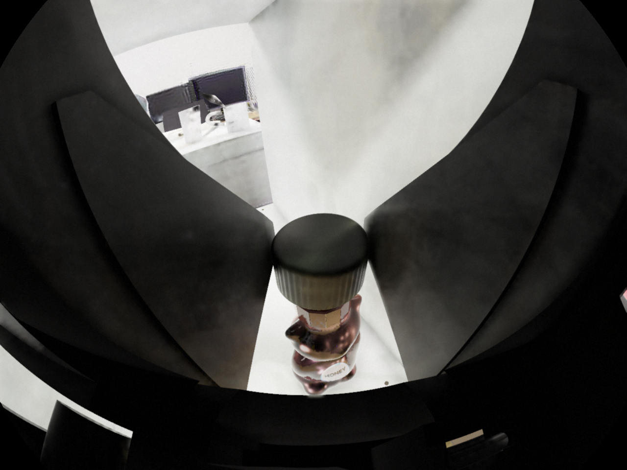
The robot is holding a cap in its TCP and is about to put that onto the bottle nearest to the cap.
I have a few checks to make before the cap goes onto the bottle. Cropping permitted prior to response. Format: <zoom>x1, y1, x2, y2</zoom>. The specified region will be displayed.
<zoom>210, 200, 400, 390</zoom>
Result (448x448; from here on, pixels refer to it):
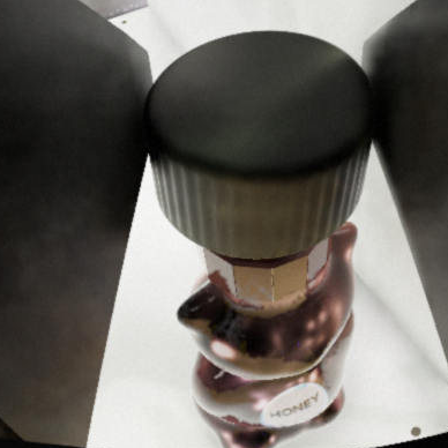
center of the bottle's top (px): x=261, y=209
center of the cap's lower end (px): x=259, y=171
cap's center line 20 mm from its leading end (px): x=257, y=89
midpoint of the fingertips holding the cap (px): x=250, y=69
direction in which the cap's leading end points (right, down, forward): [0.03, 0.76, 0.65]
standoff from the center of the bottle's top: 30.8 mm
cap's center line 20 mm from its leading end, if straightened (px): x=255, y=87
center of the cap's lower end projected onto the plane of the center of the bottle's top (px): x=264, y=262

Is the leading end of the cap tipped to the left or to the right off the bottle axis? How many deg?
left, 1°

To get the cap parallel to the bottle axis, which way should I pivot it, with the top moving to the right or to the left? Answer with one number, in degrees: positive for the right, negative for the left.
-1

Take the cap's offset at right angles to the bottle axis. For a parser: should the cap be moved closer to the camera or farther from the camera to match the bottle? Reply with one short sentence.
It should be moved farther from the camera.

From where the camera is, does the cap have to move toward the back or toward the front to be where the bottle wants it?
back
